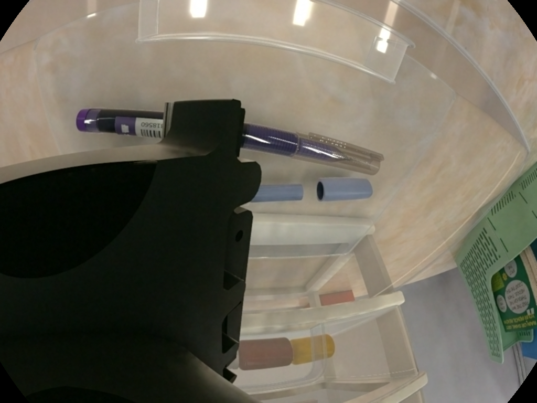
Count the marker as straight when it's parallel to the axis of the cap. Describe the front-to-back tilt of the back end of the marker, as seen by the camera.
Leaning toward the camera
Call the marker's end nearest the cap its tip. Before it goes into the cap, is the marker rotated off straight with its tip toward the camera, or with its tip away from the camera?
It's rotated with its tip away from the camera.
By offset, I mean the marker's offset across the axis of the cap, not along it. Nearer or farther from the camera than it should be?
farther
